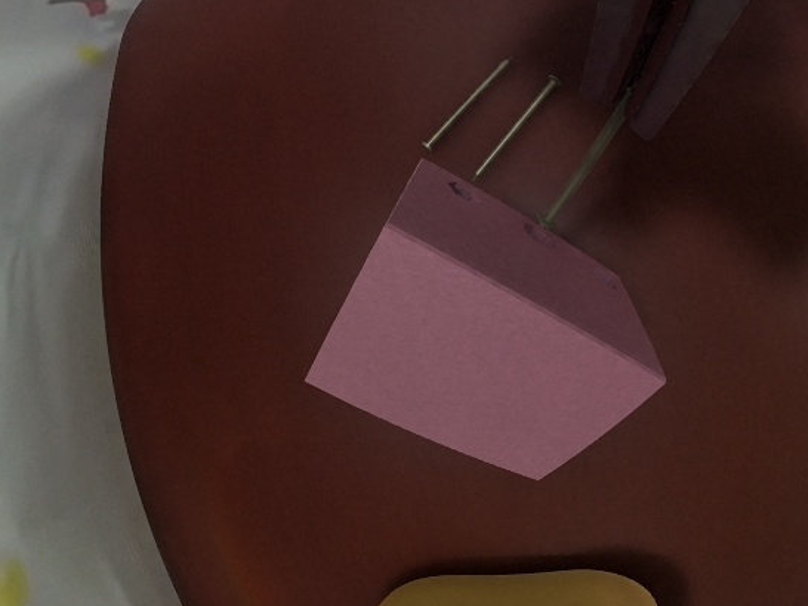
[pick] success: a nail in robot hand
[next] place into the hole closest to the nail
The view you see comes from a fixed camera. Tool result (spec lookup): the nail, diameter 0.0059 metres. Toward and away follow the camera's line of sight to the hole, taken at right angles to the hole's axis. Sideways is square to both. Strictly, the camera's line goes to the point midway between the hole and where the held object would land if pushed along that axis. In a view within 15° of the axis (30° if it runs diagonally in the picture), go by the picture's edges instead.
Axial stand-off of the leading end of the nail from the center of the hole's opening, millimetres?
4 mm

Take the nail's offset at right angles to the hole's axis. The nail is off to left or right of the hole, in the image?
Left

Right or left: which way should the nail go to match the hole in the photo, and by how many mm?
Right, 1 mm

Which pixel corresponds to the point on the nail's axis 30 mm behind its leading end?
(610, 129)

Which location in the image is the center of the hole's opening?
(539, 236)

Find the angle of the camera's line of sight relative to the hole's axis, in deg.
73°

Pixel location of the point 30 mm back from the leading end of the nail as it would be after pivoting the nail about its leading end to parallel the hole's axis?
(611, 128)

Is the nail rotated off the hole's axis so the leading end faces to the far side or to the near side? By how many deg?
Far side, 11°

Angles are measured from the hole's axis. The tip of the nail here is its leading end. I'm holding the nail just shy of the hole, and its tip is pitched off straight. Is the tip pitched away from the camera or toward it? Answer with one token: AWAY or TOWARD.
AWAY

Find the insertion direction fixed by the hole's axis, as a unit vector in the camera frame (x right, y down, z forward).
[-0.44, 0.73, 0.52]

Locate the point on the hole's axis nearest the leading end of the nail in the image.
(547, 225)

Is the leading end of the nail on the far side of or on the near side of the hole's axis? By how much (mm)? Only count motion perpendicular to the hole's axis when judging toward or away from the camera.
Far side, 2 mm

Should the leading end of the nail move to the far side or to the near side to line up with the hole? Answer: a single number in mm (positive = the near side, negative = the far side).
2

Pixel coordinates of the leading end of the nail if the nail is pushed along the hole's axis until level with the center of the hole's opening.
(538, 233)

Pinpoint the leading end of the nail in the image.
(546, 222)

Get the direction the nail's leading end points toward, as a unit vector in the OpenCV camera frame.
[-0.34, 0.67, 0.66]

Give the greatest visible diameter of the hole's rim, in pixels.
38 px

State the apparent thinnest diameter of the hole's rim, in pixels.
11 px
